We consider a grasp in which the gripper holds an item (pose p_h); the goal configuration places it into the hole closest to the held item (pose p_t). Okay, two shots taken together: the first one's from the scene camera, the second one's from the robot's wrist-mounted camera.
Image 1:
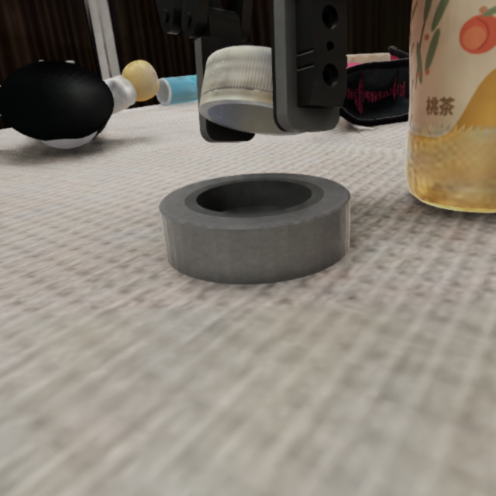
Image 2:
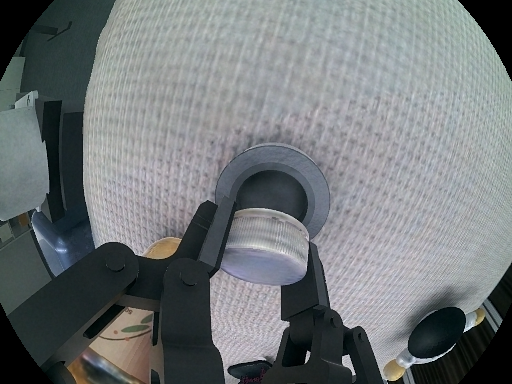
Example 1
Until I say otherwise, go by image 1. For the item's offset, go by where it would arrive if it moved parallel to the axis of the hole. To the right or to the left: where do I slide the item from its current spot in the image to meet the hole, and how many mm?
To the left, 2 mm
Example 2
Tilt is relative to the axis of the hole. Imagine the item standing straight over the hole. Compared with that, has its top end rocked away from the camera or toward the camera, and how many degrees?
Away from the camera, 22 degrees.
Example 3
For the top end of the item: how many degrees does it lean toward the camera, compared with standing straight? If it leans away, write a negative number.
-22°
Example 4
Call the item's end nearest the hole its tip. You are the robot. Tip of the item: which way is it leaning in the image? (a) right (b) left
b
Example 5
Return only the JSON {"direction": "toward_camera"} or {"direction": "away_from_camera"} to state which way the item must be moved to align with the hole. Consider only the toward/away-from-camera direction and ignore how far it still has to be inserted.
{"direction": "toward_camera"}
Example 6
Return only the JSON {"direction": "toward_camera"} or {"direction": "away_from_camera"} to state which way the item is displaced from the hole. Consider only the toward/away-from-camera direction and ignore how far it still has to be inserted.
{"direction": "away_from_camera"}
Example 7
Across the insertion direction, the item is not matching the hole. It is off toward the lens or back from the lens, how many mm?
Back from the lens, 4 mm.
